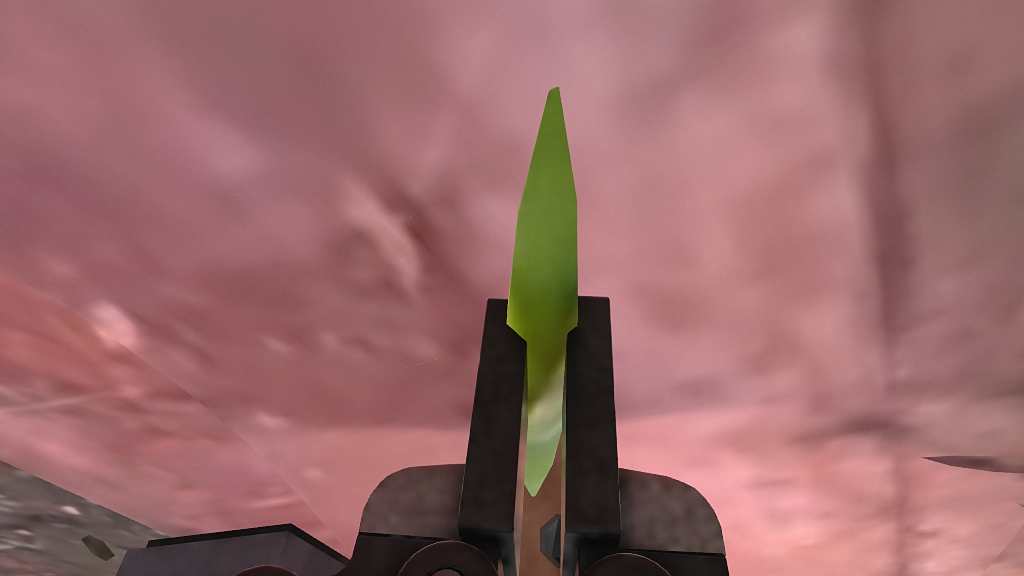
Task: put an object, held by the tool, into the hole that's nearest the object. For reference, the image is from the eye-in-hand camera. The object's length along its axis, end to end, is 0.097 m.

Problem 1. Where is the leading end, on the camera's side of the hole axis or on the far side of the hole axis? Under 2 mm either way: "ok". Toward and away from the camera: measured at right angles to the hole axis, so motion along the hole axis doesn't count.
Camera's side
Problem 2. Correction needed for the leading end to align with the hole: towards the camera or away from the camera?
Away
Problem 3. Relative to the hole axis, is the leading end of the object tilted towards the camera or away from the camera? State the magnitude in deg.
Towards, 2°
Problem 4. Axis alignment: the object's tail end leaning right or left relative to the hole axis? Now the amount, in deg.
Left, 1°
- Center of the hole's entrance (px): [566, 540]
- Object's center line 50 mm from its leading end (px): [539, 354]
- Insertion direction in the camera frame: [-0.02, 0.67, 0.74]
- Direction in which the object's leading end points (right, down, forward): [0.00, 0.69, 0.72]
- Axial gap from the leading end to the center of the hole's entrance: 3.36 cm
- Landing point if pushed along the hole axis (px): [527, 550]
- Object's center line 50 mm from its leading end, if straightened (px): [546, 361]
